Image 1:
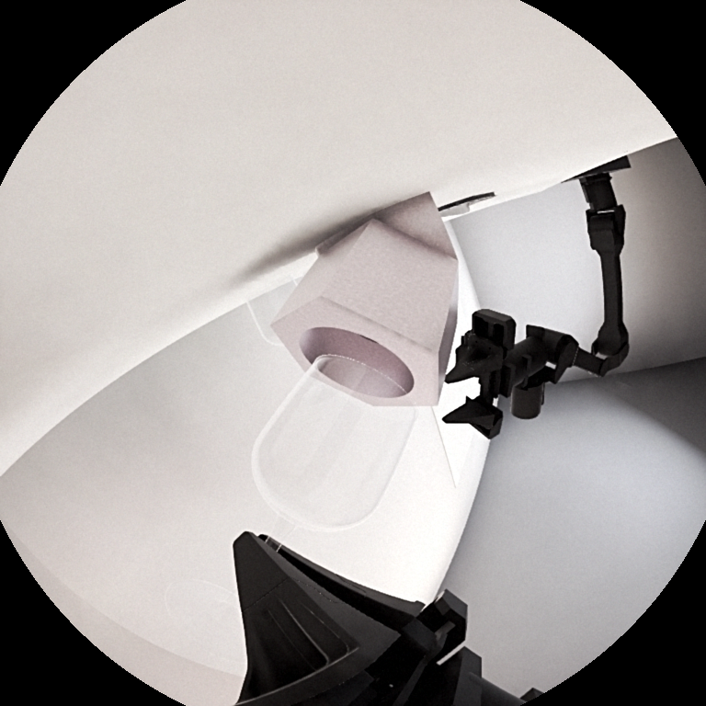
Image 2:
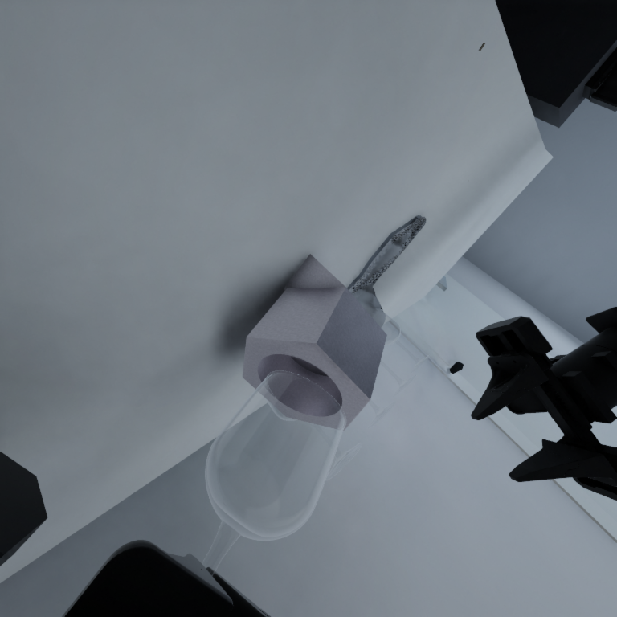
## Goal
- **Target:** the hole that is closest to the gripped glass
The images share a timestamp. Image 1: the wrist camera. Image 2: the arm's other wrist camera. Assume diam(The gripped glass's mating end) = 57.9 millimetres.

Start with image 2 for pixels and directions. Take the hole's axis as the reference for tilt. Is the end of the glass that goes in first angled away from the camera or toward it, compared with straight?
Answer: toward
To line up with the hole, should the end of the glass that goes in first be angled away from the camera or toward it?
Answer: away
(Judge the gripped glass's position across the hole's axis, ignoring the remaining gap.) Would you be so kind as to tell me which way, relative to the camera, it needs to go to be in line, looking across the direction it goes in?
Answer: Away from the camera
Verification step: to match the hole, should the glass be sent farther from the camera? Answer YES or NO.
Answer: YES
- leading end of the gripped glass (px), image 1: (365, 391)
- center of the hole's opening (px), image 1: (354, 367)
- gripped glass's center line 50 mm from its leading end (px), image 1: (308, 486)
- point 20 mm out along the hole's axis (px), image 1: (337, 404)
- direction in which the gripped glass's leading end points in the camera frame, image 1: [0.48, -0.76, 0.44]
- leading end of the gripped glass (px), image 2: (304, 401)
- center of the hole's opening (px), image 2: (297, 387)
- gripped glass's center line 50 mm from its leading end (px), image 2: (254, 487)
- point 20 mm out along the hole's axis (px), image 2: (284, 414)
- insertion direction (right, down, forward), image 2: [0.38, -0.58, 0.72]
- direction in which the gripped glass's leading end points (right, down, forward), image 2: [0.47, -0.60, 0.64]
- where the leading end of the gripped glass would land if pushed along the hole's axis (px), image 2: (310, 388)
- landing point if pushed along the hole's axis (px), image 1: (372, 375)
